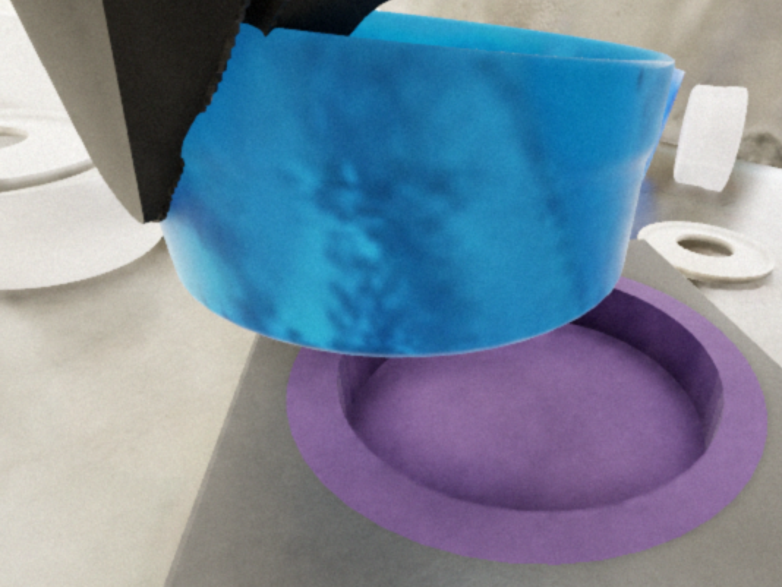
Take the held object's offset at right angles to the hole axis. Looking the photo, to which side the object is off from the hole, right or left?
Left
